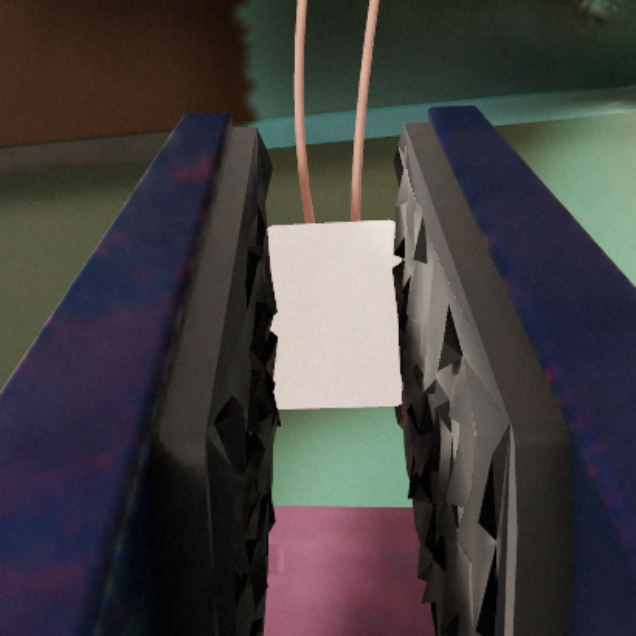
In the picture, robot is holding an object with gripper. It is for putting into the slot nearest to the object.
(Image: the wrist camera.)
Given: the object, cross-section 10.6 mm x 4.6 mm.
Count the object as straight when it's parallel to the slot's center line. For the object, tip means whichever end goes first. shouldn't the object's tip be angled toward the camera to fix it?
no
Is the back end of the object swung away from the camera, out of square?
Yes
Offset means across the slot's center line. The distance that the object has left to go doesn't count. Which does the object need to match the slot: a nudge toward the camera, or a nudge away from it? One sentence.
It needs a nudge away from the camera.
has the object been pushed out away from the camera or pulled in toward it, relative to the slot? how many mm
pulled in toward the camera, 2.9 mm
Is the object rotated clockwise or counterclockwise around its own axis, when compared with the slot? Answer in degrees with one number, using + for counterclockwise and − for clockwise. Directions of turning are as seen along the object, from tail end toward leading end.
-10
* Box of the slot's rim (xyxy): [146, 542, 284, 574]
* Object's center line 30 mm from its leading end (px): (326, 38)
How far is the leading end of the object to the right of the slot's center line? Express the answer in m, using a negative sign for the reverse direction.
0.0098
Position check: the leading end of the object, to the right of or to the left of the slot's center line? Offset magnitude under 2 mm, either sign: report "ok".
Right
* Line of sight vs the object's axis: 88°
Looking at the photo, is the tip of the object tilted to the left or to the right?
To the right.
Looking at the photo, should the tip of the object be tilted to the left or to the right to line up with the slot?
To the left.
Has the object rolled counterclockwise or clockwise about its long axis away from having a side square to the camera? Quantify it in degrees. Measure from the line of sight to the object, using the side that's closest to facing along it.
Clockwise, 7°
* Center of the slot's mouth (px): (217, 558)
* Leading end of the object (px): (339, 406)
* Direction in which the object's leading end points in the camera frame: [0.03, 1.00, -0.08]
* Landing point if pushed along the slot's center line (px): (334, 576)
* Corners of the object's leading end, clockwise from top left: (268, 409), (278, 407), (407, 403), (403, 406)
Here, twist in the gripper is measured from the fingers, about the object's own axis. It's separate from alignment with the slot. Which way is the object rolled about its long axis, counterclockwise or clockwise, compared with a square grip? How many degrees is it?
Clockwise, 8°
